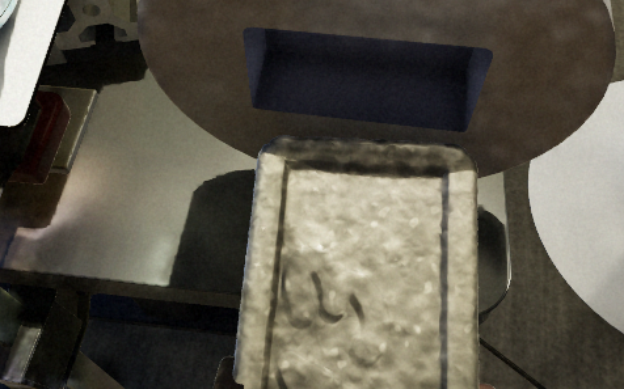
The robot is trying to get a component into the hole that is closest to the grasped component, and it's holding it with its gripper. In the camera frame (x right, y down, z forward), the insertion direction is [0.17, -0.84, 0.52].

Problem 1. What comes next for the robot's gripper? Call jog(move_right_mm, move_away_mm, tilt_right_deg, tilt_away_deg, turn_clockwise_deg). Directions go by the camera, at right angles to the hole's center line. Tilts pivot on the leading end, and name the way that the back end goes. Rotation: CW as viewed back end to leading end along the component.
jog(-3.1, -17.1, -4, -16, 0)
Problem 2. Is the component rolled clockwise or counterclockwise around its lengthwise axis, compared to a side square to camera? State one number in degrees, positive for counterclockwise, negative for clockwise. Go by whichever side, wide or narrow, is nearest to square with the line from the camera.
-1
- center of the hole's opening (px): (360, 82)
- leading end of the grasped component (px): (364, 149)
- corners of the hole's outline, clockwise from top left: (238, 25), (496, 49), (465, 132), (252, 108)
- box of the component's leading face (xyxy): [271, 128, 465, 168]
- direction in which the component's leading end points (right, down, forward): [0.09, -0.96, 0.28]
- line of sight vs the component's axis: 75°
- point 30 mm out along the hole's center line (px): (345, 196)
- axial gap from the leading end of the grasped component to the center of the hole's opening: 8.0 mm
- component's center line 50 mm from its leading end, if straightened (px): (340, 354)
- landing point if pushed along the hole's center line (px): (367, 123)
